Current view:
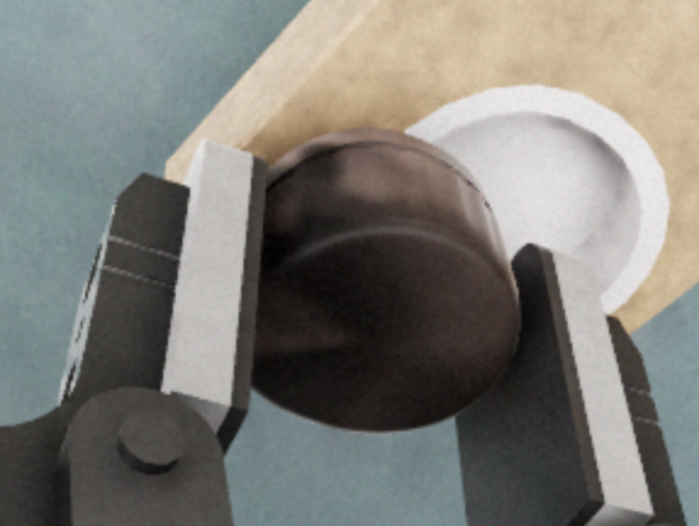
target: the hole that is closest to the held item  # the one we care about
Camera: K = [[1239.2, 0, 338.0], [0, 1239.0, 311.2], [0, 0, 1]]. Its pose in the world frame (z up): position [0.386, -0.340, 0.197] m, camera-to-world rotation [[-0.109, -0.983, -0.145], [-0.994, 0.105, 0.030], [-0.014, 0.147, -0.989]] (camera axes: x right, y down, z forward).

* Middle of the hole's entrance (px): (503, 233)
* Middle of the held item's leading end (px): (360, 245)
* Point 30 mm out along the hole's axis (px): (547, 415)
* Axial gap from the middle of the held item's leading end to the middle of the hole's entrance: 0.0050 m
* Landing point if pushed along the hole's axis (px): (358, 218)
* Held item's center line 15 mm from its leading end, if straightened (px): (369, 333)

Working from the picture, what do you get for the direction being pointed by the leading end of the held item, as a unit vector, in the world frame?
[0.52, 0.01, -0.85]

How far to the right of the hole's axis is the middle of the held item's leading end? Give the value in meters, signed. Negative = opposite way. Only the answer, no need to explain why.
-0.0165

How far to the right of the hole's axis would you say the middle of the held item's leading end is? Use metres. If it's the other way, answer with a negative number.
-0.0165

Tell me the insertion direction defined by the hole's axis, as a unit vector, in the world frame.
[0.54, 0.00, -0.84]

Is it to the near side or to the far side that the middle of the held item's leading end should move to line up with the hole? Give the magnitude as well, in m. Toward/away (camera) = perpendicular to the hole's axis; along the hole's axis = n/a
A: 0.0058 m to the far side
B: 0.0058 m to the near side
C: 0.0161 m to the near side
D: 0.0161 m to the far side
A
